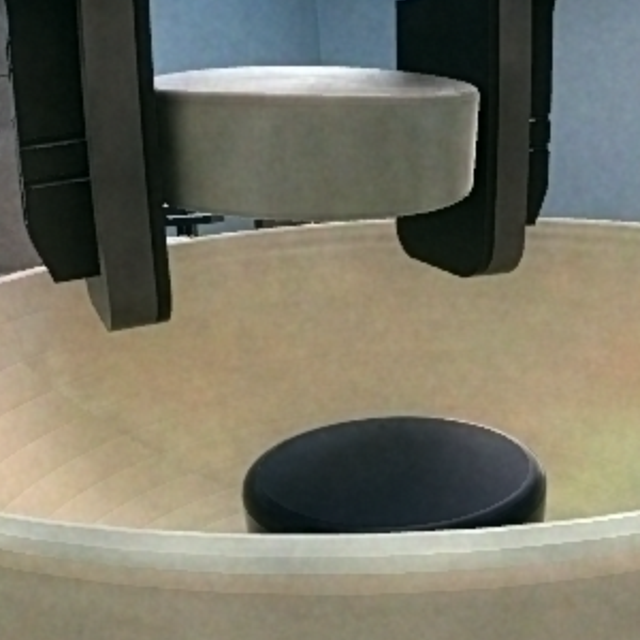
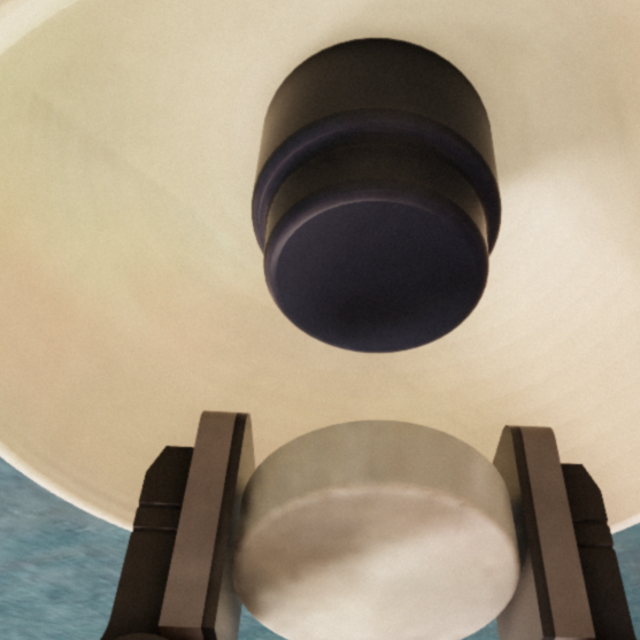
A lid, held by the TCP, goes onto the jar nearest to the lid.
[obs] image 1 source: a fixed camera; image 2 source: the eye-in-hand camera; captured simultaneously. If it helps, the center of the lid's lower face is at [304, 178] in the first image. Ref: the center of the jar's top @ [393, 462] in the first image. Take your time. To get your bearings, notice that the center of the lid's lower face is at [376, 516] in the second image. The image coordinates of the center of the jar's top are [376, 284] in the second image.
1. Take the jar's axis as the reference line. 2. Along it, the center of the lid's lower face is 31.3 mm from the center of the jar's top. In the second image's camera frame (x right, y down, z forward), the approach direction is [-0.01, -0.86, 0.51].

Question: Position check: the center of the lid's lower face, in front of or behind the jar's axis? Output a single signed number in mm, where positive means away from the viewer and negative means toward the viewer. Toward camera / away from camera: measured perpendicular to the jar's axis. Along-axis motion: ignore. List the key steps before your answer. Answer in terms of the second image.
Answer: The second image: leading end at [376, 516], jar at [376, 284]
The first image: leading end at [304, 178], jar at [393, 462]
Let g be the gap along the axis, d the offset away from the second image's camera, and s the offset to the right in the second image
s ≈ 0.0 mm
In the second image it looks 33.7 mm out along the axis: 0.7 g + 0.72 d = 33.7
In the first image it looks 34.3 mm out along the axis: 0.92 g + 0.33 d - 0.21 s = 34.3
Solving: g = 31.5 mm, d = 16.2 mm
Answer: 16.2
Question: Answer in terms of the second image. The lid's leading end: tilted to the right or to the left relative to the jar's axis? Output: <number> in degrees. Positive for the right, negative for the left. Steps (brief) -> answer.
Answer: Leading end at [376, 516]
10 mm back along its center line: [376, 570]
If it were straight, that would be at [375, 578]
The difference has a component of 0.7 px to the right
At about 7.03 px/mm, that's 0.7 / 7.03 = 0.1 mm
Its back end leans asin(0.1 / 10) = 1° that way, so its leading end points to the left
Answer: -1
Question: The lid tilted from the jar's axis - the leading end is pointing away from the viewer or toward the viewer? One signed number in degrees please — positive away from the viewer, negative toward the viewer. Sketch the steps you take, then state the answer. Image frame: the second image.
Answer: If it were straight, the lid would be seen about 61° from end-on
It's seen about 49° from end-on
Its back end leans 61 - 49 = 12° toward the viewer, so its leading end points away from the viewer
Answer: 12
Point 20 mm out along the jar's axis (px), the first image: [385, 285]
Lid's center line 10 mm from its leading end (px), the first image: [305, 97]
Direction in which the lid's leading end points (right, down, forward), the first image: [-0.01, 0.86, 0.50]
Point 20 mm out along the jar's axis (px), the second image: [376, 388]
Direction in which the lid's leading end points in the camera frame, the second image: [-0.02, -0.73, 0.68]
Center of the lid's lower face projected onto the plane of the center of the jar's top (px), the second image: [376, 356]
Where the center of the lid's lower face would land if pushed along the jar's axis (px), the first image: [323, 422]
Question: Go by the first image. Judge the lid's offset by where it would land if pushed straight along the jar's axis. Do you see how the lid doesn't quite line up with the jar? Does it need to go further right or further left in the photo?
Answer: It needs to go further right.
